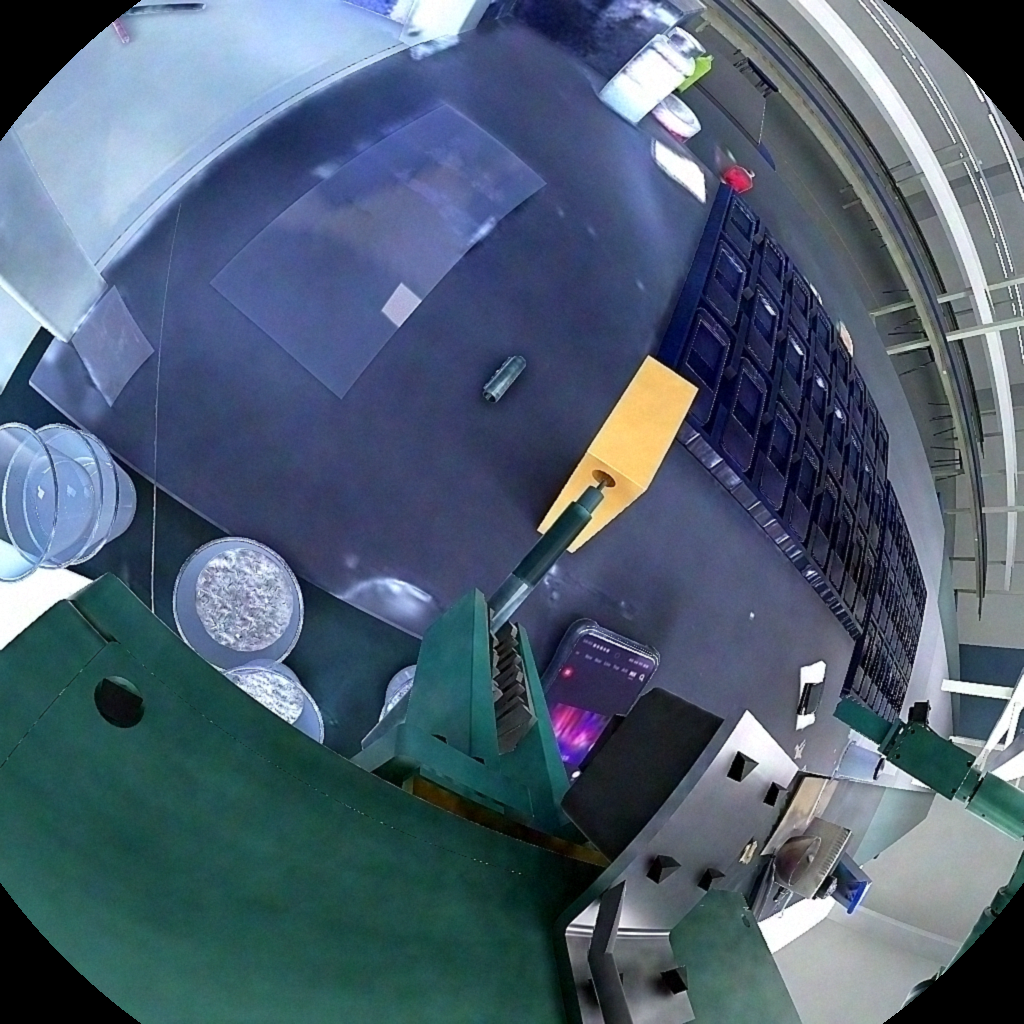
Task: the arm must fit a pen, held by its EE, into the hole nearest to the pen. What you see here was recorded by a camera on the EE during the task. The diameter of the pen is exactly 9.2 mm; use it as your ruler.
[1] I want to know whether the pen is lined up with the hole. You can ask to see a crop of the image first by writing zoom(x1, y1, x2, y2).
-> zoom(510, 380, 680, 550)
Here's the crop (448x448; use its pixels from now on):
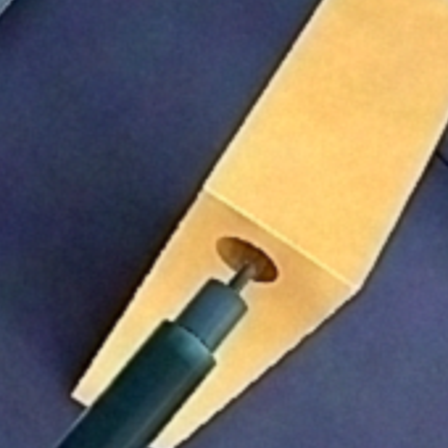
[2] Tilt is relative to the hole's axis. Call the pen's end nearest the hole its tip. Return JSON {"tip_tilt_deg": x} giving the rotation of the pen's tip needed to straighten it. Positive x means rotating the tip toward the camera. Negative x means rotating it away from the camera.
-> {"tip_tilt_deg": -6.6}
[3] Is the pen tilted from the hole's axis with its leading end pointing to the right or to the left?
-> right
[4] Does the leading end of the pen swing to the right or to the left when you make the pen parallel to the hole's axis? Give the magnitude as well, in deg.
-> left, 7.4°
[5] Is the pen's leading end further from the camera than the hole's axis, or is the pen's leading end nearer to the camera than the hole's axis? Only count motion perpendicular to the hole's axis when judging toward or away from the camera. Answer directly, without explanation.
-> nearer
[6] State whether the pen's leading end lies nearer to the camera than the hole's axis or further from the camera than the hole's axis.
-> nearer
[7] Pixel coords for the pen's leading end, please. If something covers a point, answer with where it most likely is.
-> (252, 264)
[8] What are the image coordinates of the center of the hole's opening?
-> (246, 260)
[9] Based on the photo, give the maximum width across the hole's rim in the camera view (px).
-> 71 px
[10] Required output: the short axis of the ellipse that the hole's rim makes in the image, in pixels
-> 32 px
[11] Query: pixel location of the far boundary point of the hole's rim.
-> (238, 273)
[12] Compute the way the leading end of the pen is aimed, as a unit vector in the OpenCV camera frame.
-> [0.65, -0.74, 0.16]
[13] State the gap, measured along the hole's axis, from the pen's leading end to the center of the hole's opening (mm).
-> 5.1 mm
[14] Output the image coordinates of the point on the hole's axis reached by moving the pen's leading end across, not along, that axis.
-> (229, 287)
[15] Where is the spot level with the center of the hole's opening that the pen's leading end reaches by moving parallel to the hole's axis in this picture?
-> (270, 235)
